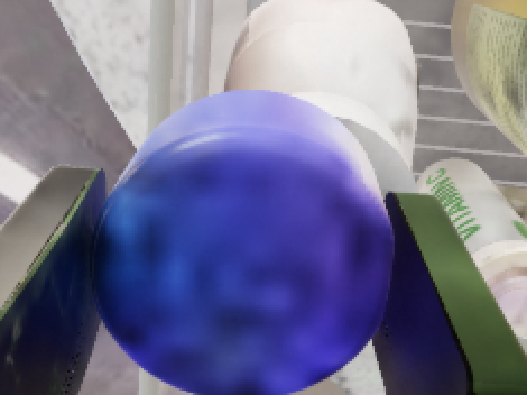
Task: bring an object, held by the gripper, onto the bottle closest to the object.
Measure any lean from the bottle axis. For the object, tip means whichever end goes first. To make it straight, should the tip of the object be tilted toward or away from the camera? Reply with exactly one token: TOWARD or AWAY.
AWAY

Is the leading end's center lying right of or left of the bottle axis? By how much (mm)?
Left, 9 mm

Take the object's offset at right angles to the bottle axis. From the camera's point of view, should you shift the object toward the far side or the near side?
The far side

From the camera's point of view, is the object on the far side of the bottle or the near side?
The near side

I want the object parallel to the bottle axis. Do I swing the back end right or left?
Left

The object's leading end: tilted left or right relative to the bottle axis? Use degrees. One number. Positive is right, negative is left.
-4
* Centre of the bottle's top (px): [309, 226]
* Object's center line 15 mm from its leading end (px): [244, 276]
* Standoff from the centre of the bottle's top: 5 mm
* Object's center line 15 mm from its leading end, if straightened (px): [238, 266]
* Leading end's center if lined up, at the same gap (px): [309, 241]
